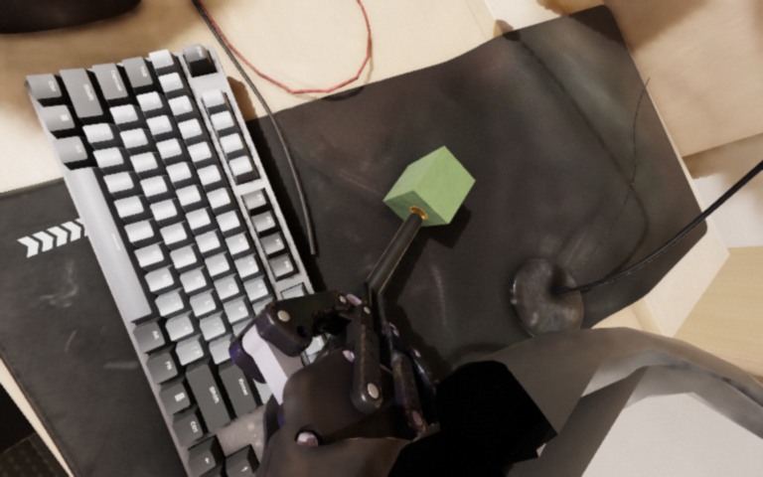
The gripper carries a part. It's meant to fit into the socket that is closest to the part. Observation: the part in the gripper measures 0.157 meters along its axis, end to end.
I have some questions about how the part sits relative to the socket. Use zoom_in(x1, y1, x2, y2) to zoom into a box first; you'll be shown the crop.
zoom_in(360, 170, 460, 270)
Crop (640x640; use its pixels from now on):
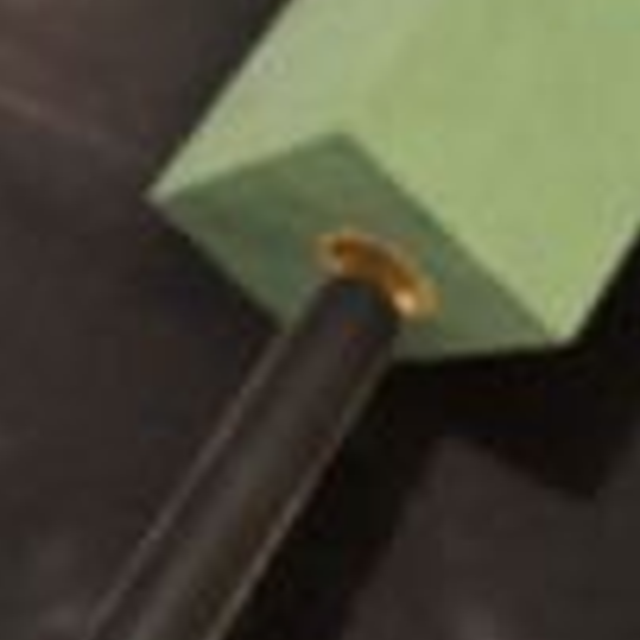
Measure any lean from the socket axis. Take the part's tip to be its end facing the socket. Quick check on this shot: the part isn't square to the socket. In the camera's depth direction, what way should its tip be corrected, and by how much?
Toward the camera, 9°
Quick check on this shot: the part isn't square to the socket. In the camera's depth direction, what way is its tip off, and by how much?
Away from the camera, 9°
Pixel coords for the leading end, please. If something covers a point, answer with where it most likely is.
(364, 301)
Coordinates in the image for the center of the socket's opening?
(377, 273)
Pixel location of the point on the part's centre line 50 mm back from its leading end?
(197, 564)
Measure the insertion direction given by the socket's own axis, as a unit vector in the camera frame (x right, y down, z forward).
[0.55, -0.79, 0.26]
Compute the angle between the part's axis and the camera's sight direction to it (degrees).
57°
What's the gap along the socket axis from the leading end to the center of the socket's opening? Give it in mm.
3.4 mm
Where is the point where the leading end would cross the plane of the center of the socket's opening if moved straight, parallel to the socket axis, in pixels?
(375, 284)
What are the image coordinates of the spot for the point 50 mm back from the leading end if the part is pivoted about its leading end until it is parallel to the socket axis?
(183, 574)
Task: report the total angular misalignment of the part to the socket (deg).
9°
